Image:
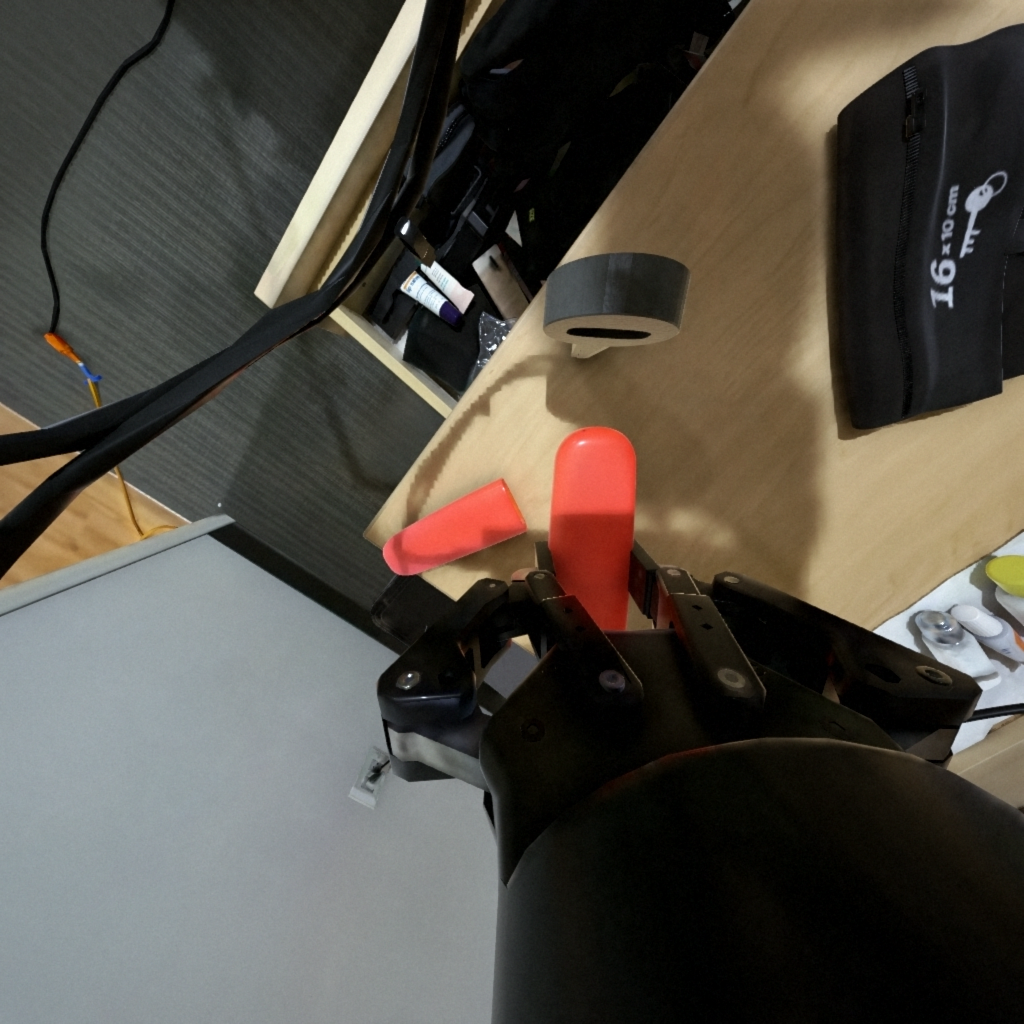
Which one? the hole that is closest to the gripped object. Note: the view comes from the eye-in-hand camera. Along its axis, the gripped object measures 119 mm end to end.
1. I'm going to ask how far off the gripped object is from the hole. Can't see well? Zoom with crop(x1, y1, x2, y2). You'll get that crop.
crop(460, 240, 910, 690)
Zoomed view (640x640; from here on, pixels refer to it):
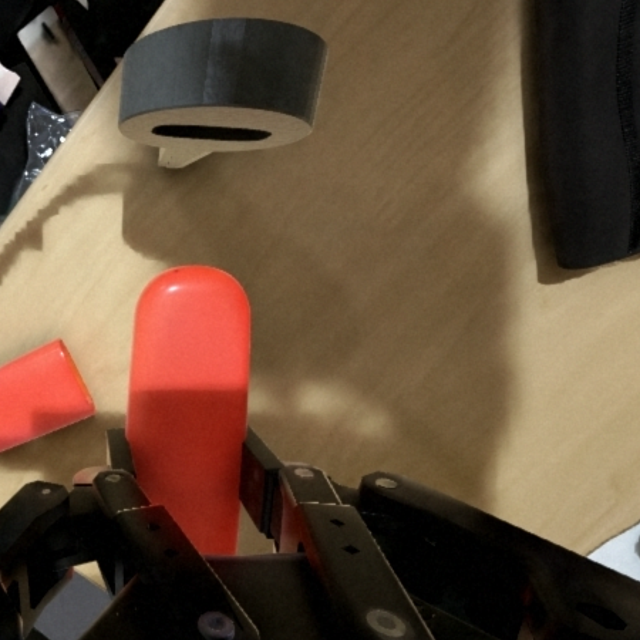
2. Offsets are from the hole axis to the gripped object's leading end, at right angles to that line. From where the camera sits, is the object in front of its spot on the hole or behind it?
in front
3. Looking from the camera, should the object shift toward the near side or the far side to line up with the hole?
Far side
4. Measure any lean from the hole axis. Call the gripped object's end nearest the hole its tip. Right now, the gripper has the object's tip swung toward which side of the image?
Left
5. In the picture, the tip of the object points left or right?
left
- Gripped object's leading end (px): (193, 265)
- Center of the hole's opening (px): (210, 133)
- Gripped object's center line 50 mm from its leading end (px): (184, 416)
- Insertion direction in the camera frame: [0.06, -0.95, -0.31]
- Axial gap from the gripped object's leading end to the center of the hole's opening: 39.2 mm
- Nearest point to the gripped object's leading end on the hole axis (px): (191, 264)
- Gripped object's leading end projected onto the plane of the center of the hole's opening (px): (213, 123)
